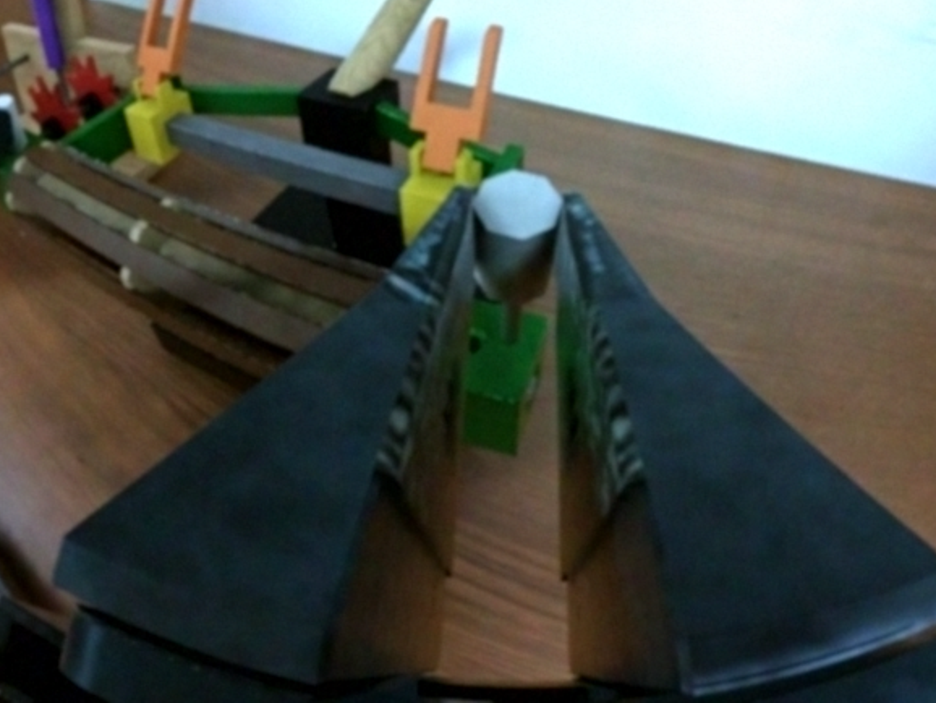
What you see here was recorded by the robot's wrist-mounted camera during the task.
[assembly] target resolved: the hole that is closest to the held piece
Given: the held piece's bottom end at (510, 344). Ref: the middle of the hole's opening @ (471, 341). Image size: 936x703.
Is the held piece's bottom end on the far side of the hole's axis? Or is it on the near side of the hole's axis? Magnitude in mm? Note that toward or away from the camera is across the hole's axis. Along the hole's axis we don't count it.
3 mm to the near side

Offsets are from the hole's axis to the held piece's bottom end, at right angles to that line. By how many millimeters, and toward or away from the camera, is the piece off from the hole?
3 mm toward the camera.

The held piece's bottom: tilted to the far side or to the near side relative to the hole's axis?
Far side

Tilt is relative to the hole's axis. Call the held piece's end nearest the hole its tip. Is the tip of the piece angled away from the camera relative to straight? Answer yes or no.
yes

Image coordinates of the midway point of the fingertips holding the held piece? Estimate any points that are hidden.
(516, 214)

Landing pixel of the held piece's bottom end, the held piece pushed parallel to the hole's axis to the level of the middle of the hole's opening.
(510, 350)
